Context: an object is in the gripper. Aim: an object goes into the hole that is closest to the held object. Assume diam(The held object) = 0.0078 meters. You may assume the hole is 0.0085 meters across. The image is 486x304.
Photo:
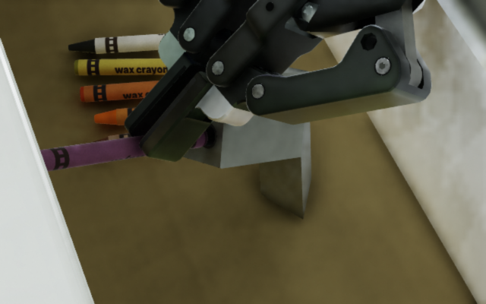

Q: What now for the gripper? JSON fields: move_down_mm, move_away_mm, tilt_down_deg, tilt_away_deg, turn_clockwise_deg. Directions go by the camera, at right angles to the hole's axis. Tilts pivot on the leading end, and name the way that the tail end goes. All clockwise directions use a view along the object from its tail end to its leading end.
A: {"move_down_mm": -0.4, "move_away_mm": -0.2, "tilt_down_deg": -1, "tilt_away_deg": 0, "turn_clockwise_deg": 0}
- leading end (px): (202, 137)
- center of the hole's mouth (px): (207, 135)
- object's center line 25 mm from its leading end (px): (154, 144)
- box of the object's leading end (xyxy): [195, 127, 208, 146]
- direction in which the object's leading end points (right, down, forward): [0.70, -0.12, 0.70]
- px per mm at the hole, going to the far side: 1.8
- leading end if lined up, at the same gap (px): (202, 135)
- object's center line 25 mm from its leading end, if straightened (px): (153, 142)
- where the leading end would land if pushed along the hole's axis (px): (207, 136)
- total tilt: 1°
